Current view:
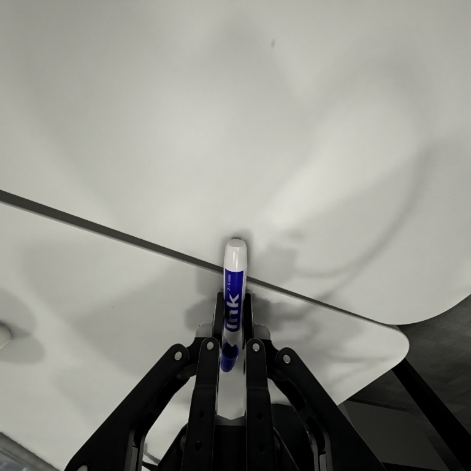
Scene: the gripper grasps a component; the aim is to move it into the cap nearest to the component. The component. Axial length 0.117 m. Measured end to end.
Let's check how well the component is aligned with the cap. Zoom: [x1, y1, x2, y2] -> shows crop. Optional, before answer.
[180, 280, 280, 380]
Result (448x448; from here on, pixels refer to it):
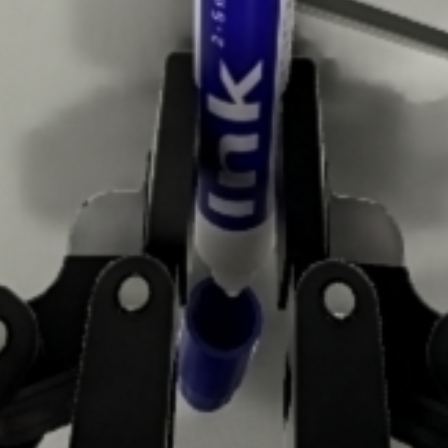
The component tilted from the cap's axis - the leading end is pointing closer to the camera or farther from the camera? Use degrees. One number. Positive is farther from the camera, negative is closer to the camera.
3
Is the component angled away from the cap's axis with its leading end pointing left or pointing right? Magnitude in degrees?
Right, 8°
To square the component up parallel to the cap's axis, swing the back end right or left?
Right
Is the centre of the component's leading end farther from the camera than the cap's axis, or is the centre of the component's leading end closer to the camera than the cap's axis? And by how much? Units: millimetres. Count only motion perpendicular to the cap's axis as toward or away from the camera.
0 mm
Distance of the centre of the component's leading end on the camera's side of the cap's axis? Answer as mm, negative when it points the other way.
0
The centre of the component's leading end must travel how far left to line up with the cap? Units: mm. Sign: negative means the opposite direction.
0
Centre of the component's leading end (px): x=232, y=287
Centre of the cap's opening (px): x=223, y=314
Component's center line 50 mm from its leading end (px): x=239, y=131
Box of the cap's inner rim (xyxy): [192, 281, 255, 350]
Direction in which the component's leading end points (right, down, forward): [-0.04, 0.90, 0.42]
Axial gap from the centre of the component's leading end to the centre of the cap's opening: 10 mm
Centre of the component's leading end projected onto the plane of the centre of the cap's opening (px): x=224, y=315
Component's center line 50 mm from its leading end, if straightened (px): x=276, y=132
